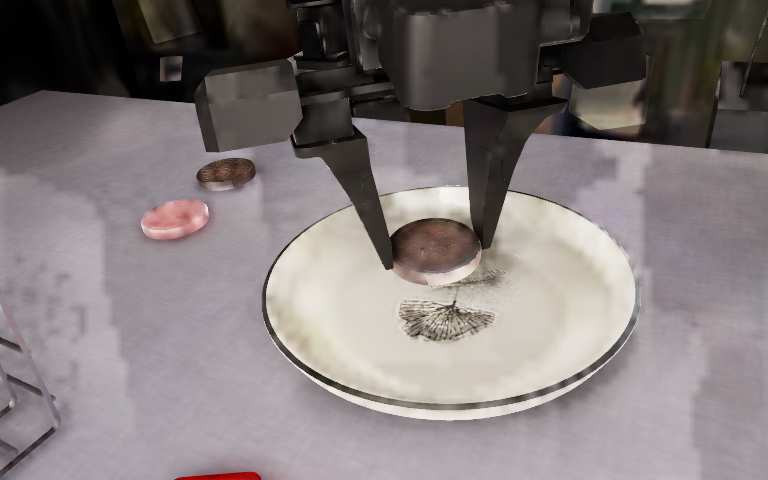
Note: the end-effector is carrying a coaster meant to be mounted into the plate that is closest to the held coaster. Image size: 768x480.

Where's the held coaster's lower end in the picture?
[433, 255]
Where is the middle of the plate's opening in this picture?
[443, 269]
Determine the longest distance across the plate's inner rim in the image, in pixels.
366 px
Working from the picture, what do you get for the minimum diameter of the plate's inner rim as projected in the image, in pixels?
214 px
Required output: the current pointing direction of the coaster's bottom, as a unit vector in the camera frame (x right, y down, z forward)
[0.07, 0.79, 0.61]
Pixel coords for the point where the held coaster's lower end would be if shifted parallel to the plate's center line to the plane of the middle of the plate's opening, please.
[433, 260]
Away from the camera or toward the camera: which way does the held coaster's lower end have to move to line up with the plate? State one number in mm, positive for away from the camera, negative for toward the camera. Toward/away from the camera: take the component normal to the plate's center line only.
-8.4
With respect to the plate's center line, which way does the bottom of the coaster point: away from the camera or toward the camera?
Away
